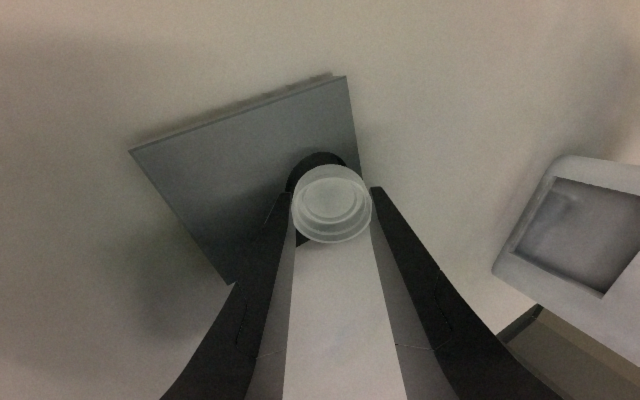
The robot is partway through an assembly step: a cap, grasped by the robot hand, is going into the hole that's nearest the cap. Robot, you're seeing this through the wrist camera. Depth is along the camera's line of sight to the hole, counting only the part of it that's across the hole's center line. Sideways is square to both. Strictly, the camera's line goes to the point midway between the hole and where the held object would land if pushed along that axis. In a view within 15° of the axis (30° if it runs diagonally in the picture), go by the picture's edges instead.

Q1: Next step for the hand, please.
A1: Swing the cap's tail end 24° up in the image and 15° away from the camera, pivoting on its leading end. Then push it straight in.
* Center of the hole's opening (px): (319, 187)
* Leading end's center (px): (330, 196)
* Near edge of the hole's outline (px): (293, 168)
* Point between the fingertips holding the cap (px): (326, 196)
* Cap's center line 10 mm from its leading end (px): (331, 211)
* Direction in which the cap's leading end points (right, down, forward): [-0.02, -0.56, 0.83]
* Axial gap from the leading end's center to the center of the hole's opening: 10 mm
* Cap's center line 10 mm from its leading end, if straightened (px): (343, 206)
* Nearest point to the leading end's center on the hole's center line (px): (331, 196)
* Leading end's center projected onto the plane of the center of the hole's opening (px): (318, 187)
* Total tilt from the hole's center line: 28°
